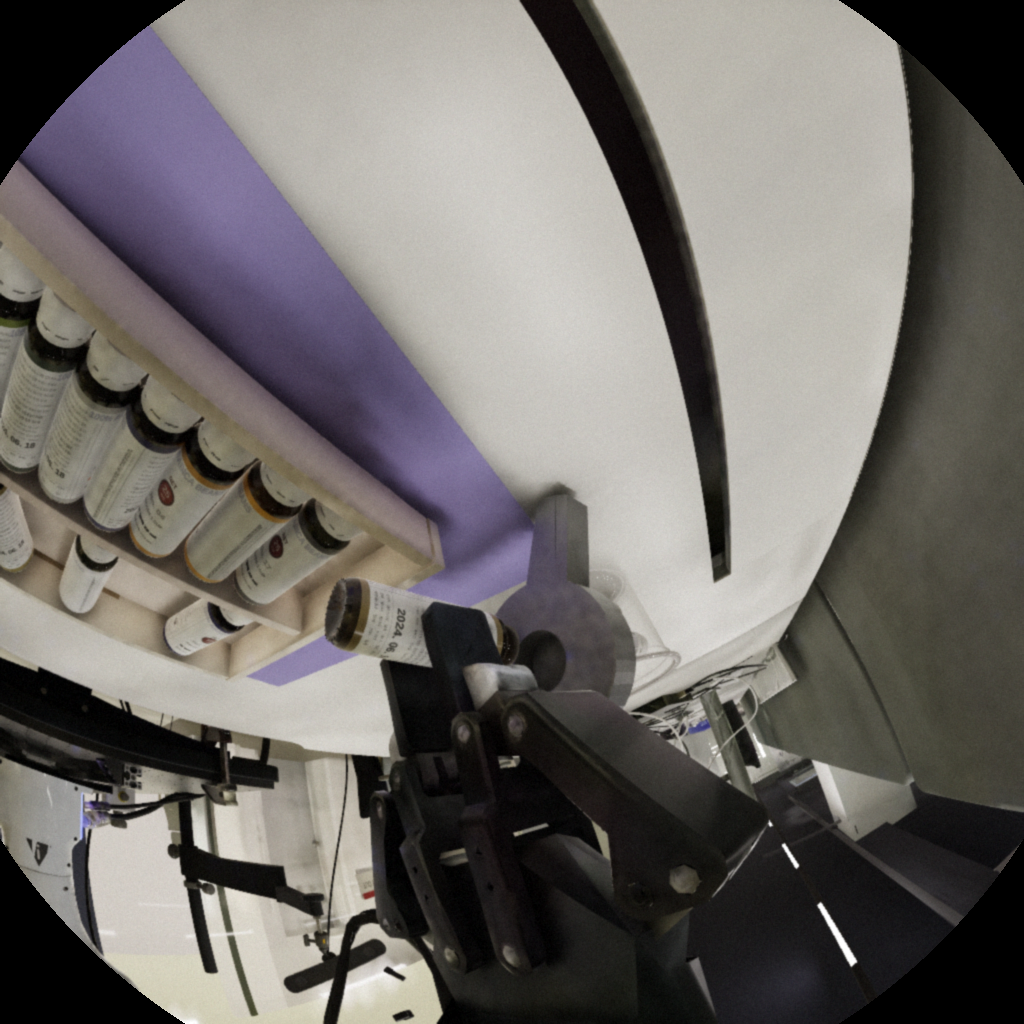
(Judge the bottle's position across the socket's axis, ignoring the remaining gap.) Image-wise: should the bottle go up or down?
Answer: Down

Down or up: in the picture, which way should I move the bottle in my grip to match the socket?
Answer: down

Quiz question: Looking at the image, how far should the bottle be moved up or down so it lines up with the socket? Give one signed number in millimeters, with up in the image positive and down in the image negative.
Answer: -4.6 mm

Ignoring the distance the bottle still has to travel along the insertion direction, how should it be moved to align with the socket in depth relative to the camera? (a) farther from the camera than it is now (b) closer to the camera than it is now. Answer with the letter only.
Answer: b

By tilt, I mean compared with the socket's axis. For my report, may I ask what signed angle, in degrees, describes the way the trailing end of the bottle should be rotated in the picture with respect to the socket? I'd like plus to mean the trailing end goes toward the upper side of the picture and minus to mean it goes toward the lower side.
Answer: -2°

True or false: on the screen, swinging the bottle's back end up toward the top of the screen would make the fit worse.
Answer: True

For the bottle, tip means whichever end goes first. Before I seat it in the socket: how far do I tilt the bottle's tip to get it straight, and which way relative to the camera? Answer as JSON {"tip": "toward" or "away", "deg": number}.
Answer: {"tip": "away", "deg": 5}

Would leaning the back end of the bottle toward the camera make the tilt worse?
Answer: No
